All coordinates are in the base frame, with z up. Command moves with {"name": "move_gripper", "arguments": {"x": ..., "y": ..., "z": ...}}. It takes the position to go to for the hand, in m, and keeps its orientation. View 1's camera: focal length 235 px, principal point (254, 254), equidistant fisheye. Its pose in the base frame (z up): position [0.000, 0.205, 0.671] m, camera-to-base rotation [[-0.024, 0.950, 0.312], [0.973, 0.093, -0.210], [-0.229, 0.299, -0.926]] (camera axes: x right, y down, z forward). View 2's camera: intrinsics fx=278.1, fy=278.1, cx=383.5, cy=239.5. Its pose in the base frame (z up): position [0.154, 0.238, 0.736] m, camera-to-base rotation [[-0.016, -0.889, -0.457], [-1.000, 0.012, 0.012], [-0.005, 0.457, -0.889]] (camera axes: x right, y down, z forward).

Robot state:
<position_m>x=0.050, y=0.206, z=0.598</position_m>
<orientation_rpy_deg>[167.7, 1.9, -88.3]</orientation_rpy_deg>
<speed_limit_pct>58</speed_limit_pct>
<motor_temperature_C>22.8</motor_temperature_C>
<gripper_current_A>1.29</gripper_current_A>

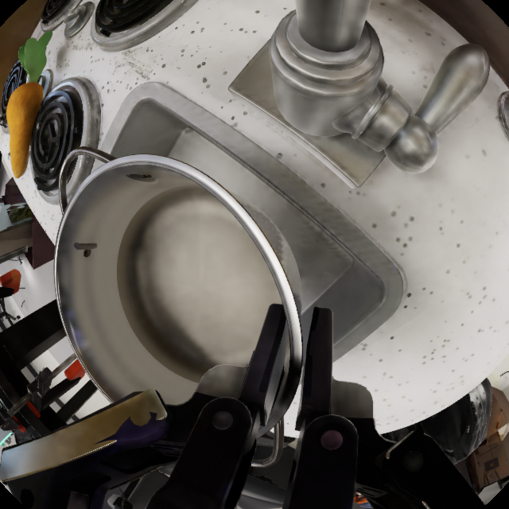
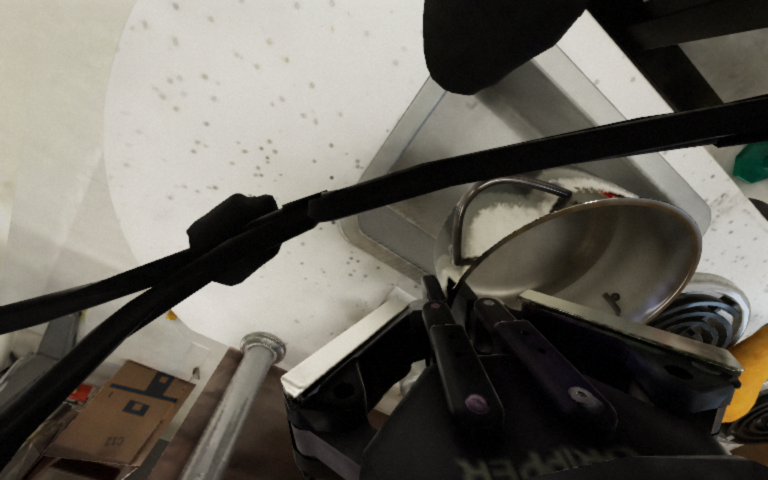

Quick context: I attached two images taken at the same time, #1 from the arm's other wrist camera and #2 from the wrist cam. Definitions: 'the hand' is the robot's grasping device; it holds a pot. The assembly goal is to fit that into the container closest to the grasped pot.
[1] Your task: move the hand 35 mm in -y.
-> {"name": "move_gripper", "arguments": {"x": 0.050, "y": 0.171, "z": 0.598}}
